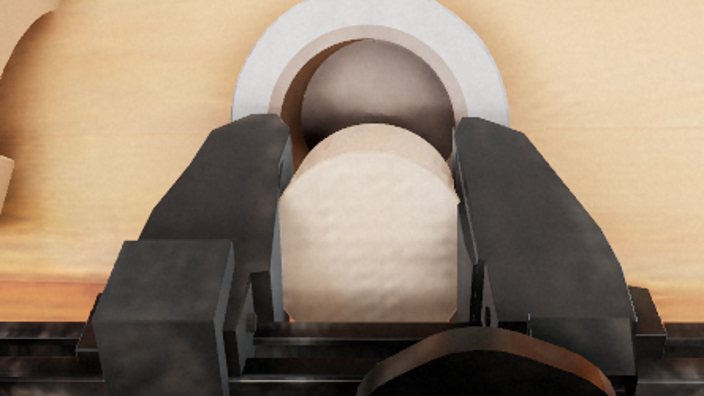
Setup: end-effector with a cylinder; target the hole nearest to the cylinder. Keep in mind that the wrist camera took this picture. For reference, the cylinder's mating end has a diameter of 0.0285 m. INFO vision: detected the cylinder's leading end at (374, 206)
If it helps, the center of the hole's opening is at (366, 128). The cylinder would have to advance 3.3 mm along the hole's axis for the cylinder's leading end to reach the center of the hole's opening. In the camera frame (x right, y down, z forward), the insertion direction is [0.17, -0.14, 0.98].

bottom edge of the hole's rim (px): (365, 215)
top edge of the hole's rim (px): (366, 38)
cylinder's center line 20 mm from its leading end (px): (370, 234)
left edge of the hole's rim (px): (279, 126)
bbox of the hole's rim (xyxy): [279, 38, 455, 215]
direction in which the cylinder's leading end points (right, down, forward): [0.07, -0.16, 0.99]
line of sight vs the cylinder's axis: 11.6°
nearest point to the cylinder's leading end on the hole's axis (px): (363, 130)
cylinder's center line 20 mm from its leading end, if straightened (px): (357, 231)
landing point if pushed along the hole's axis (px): (376, 203)

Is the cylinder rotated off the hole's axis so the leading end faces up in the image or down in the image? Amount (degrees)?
0.8° up

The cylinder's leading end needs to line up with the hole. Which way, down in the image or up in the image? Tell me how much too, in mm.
12.9 mm up

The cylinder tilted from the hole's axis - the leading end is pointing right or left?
left

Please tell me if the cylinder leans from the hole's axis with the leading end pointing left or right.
left
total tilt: 5.5°
